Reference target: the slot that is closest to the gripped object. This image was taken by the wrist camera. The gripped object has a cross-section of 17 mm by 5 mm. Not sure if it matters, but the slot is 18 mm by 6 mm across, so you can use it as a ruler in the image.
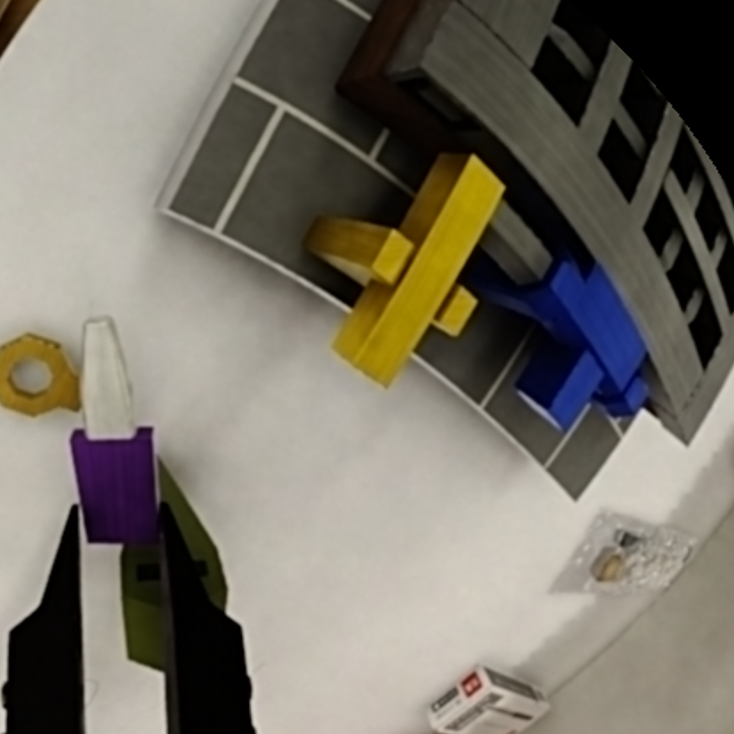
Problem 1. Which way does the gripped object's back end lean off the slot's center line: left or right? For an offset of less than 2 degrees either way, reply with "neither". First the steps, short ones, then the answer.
Leading end at (124, 538)
50 mm back along its center line: (98, 327)
If it were straight, that would be at (104, 326)
The difference has a component of 5.5 px left
At about 5.49 px/mm, that's 5.5 / 5.49 = 1.0 mm
Its back end leans asin(1.0 / 50) = 1° that way, so its leading end points right
Final answer: neither
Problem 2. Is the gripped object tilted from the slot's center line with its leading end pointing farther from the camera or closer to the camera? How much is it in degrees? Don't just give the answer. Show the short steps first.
Leading end at (124, 538)
50 mm back along its center line: (98, 327)
If it were straight, that would be at (104, 326)
The difference has a component of 1.2 px closer to the camera
At about 1.36 px/mm, that's 1.2 / 1.36 = 0.9 mm
Its back end leans asin(0.9 / 50) = 1° that way, so its leading end points farther from the camera
Final answer: 1 degree farther
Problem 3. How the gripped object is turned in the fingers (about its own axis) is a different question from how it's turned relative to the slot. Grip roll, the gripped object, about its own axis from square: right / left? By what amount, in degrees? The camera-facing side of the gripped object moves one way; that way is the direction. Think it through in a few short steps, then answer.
Across its leading end, its midline runs from (88, 537) to (160, 538)
Square in the fingers, that would run from (88, 541) to (160, 534)
So it's rolled about 8° left
Final answer: 8 degrees left
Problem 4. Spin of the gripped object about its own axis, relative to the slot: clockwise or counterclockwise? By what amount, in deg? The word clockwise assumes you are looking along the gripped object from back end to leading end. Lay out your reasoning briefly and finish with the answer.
Across its leading end, its midline runs from (88, 537) to (160, 538)
Matched to the slot, that would run from (88, 541) to (160, 534)
So it's rolled about 8° clockwise
Final answer: 8 degrees clockwise
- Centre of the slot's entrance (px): (172, 570)
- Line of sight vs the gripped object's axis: 50 degrees
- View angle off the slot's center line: 47 degrees
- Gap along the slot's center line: 11.6 mm
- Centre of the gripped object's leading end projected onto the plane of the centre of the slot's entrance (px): (127, 574)
